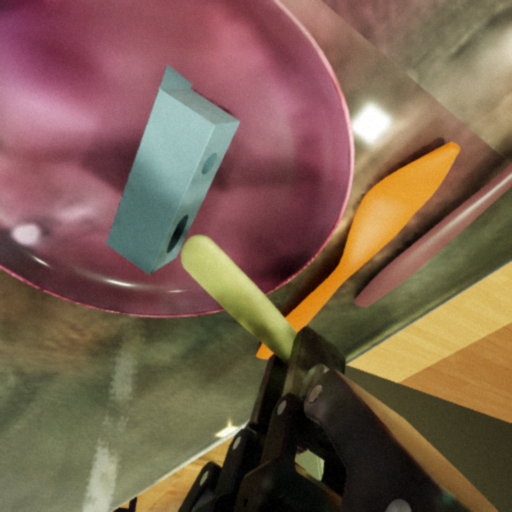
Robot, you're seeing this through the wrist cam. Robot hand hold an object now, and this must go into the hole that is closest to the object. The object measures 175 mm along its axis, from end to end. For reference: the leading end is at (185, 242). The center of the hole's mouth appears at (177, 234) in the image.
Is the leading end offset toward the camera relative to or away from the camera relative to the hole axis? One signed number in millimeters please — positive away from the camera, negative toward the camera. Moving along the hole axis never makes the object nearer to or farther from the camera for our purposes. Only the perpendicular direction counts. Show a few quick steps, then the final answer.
Leading end at (185, 242), hole at (177, 234)
Gap along the axis ≈ 4.5 mm
Pushed straight in, it lands at (177, 236)
Its miss has a component of 1.4 px away from the camera
Scale that way ≈ 0.7 px/mm
Offset = 1.4 / 0.7 = 2.0 mm
Answer: 2.0
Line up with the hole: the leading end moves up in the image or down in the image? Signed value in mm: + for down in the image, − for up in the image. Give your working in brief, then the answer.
Leading end at (185, 242), hole at (177, 234)
Gap along the axis ≈ 4.5 mm
Pushed straight in, it lands at (177, 236)
Its miss has a component of 1.5 px down in the image
Scale that way ≈ 2.29 px/mm
Offset = 1.5 / 2.29 = 0.7 mm
Answer: -0.7
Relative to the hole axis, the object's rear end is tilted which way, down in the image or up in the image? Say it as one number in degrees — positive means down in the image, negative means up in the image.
10
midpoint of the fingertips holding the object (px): (306, 353)
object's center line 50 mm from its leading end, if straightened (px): (279, 308)
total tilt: 10°
